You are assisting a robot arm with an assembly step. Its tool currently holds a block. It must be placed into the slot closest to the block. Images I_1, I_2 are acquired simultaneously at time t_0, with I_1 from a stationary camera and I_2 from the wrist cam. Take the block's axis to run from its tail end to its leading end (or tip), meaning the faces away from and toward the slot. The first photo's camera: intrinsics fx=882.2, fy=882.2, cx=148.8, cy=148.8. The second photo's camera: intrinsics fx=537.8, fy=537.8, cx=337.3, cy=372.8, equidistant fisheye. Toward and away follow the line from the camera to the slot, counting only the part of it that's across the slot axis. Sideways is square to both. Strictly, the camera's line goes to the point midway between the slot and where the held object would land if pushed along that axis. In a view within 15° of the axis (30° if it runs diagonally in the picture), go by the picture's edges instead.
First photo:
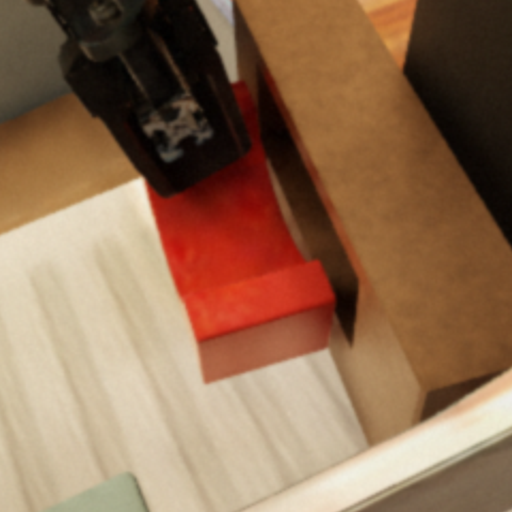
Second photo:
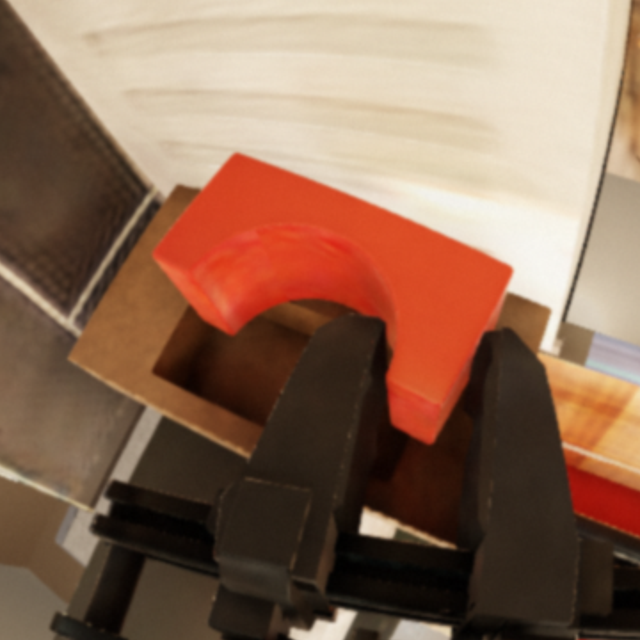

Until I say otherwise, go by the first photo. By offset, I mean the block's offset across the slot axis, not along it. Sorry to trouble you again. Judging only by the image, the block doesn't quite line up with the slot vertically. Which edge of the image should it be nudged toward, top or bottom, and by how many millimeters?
Top, 1.4 mm

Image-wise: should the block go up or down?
Up

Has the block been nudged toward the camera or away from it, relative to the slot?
Away from it

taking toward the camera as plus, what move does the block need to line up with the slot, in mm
+14.8 mm

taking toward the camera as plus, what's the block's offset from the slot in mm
-14.8 mm
